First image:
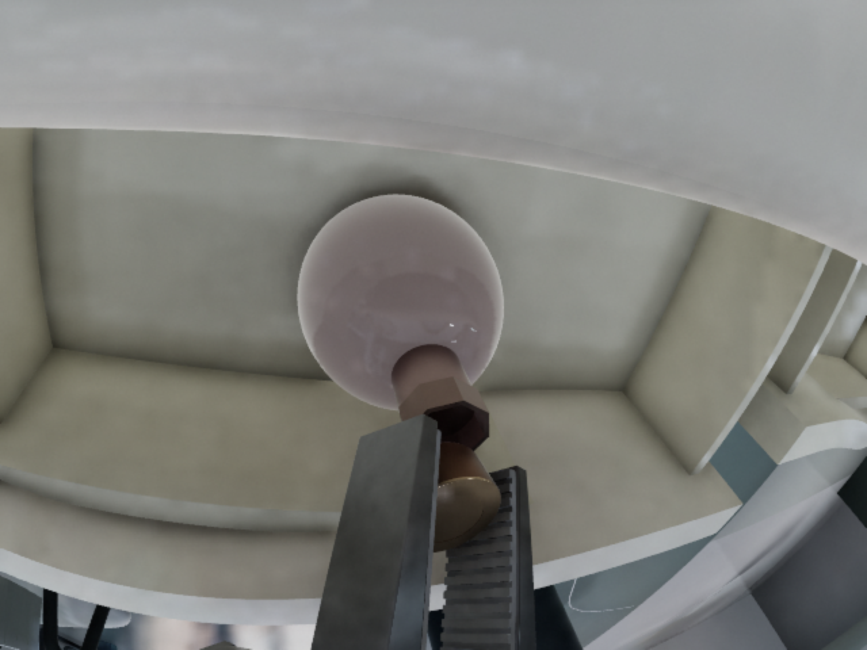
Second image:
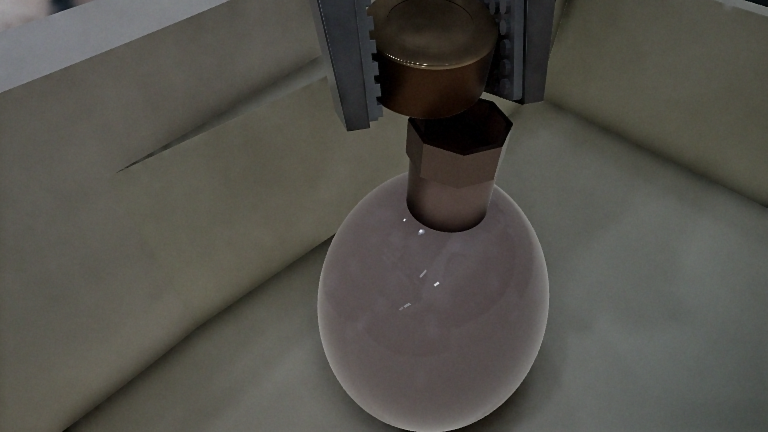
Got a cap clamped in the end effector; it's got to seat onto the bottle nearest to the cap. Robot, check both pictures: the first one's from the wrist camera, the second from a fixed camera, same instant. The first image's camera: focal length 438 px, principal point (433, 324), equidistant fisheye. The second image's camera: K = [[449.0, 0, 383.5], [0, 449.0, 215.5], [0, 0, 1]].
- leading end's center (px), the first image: (430, 481)
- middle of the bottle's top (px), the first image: (448, 435)
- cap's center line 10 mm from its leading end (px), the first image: (443, 507)
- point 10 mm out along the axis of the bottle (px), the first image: (459, 463)
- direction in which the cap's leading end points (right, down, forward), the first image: [-0.34, -0.43, 0.84]
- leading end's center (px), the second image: (423, 77)
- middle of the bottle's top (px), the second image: (460, 121)
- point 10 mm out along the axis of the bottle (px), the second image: (467, 82)
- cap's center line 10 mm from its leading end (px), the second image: (428, 40)
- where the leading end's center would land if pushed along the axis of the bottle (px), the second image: (422, 92)
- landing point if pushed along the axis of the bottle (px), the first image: (427, 470)
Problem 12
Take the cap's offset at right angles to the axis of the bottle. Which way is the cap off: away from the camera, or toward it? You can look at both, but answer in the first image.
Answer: away
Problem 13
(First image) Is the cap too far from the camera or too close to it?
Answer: Too far from the camera, by 11 mm.
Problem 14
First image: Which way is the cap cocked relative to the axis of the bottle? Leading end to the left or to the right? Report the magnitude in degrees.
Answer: left, 8°
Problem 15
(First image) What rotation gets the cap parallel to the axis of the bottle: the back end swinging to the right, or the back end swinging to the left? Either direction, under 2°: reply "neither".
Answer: left
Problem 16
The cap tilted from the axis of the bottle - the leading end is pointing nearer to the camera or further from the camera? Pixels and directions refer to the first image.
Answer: further
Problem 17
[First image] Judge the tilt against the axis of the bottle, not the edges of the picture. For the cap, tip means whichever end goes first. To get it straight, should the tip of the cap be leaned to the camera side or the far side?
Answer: Lean it 3° to the camera side.
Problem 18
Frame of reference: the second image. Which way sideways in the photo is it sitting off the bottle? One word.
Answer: left
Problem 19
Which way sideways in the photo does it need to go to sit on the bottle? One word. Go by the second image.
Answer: right
